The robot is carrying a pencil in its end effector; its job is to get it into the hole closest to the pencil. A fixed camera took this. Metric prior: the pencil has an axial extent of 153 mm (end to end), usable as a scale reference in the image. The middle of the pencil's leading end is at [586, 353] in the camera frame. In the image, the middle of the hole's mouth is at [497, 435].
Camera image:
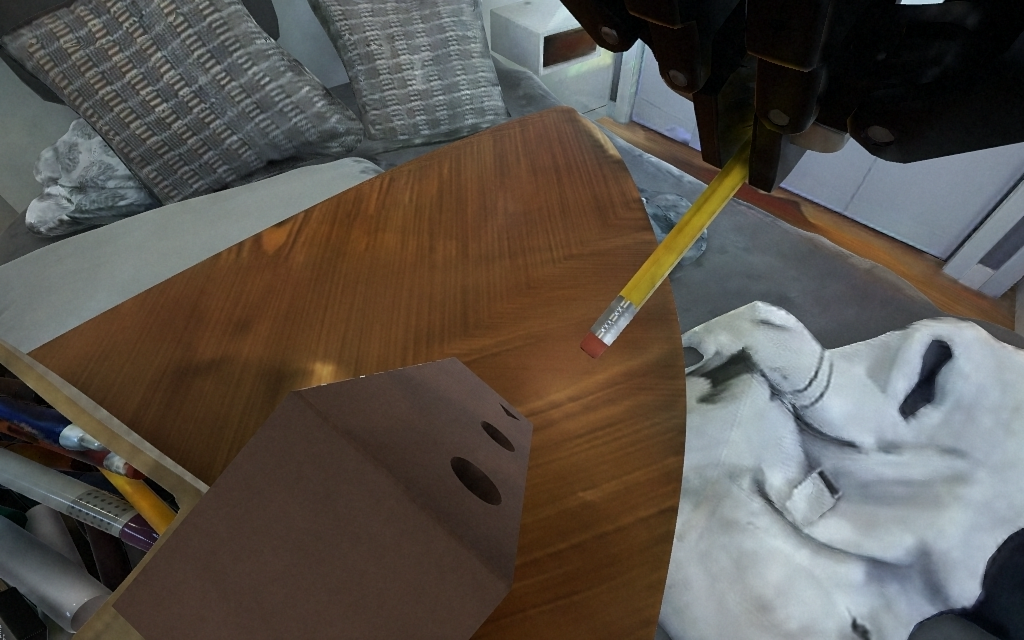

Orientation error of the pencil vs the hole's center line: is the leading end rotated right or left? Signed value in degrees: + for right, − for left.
1
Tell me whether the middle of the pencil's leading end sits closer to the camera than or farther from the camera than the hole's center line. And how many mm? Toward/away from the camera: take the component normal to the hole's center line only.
5 mm farther
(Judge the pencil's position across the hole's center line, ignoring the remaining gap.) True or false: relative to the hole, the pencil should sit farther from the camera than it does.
False
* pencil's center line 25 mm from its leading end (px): [642, 286]
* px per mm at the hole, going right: 3.6
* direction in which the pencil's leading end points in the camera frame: [-0.63, 0.77, 0.02]
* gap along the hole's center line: 34 mm
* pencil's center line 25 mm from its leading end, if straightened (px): [642, 286]
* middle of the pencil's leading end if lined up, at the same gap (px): [575, 343]
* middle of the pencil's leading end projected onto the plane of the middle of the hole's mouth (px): [511, 442]
